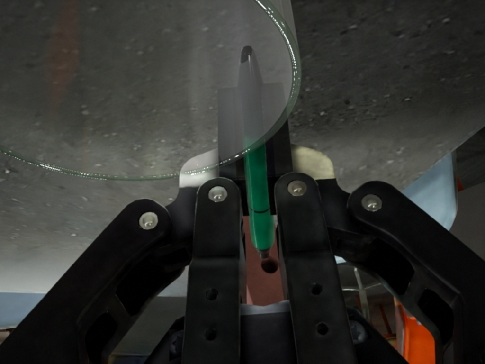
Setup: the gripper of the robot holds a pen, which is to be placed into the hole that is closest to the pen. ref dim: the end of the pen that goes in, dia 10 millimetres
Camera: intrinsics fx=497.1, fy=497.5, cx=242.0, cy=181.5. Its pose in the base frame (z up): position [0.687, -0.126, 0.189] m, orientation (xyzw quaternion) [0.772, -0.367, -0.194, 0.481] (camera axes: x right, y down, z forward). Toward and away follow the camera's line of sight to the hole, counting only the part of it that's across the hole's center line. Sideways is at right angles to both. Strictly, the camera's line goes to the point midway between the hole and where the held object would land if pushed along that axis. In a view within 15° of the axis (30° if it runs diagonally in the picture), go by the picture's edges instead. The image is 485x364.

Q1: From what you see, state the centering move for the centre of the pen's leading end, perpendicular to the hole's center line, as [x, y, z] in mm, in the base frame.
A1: [5.2, -7.7, -5.0]
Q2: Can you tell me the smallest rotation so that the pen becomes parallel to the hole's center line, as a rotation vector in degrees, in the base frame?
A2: [3, -5, -11]
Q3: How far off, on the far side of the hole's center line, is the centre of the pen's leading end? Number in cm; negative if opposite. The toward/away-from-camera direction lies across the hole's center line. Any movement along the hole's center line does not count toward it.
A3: -0.89
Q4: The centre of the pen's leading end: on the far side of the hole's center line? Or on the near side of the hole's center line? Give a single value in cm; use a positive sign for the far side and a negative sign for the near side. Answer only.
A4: -0.89
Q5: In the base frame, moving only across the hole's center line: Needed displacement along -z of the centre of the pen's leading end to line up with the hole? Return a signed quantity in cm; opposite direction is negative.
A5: +0.50
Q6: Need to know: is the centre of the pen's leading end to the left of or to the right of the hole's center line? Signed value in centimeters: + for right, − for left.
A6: -0.56
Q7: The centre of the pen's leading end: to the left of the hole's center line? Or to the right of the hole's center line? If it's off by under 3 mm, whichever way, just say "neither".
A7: Left
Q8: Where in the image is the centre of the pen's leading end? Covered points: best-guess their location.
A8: (264, 254)
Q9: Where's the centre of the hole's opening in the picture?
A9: (269, 264)
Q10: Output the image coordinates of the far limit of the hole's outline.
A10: (273, 257)
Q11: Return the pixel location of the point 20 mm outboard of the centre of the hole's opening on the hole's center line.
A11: (275, 253)
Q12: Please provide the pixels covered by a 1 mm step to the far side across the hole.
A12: 1.6
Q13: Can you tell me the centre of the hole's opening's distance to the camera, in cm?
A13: 30.3 cm
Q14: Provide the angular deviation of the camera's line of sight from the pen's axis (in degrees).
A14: 25
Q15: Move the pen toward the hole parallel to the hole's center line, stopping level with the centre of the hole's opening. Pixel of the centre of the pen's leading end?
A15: (255, 273)
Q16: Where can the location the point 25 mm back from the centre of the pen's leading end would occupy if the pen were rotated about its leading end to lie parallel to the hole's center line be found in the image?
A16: (272, 236)
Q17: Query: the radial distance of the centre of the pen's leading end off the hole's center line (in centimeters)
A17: 1.05
